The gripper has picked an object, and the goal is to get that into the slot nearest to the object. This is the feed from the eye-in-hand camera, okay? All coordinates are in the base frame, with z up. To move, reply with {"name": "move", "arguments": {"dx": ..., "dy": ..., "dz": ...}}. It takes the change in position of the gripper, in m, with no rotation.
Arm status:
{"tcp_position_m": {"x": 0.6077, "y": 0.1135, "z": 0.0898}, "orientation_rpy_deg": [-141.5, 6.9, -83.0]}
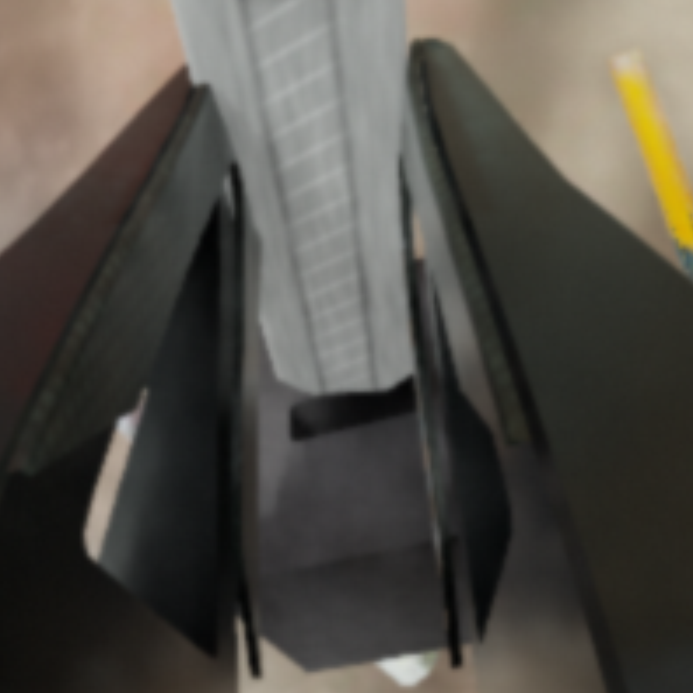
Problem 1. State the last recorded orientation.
[-141.5, 6.9, -83.0]
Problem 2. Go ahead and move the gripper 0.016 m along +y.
{"name": "move", "arguments": {"dx": 0.0000, "dy": 0.0160, "dz": 0.0000}}
